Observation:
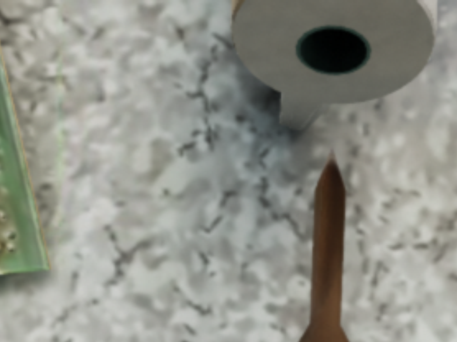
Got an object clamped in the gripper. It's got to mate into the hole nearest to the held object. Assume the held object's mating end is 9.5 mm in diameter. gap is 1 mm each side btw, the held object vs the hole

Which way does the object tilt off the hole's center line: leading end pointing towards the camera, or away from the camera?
towards
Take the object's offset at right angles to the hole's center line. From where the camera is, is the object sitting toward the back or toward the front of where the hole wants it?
front
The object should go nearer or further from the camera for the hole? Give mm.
Further, 6 mm.
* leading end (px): (332, 145)
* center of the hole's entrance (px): (333, 52)
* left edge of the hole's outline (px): (299, 51)
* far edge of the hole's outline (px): (332, 72)
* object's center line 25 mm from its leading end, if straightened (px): (327, 305)
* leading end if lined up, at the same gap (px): (330, 160)
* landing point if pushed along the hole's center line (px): (335, 27)
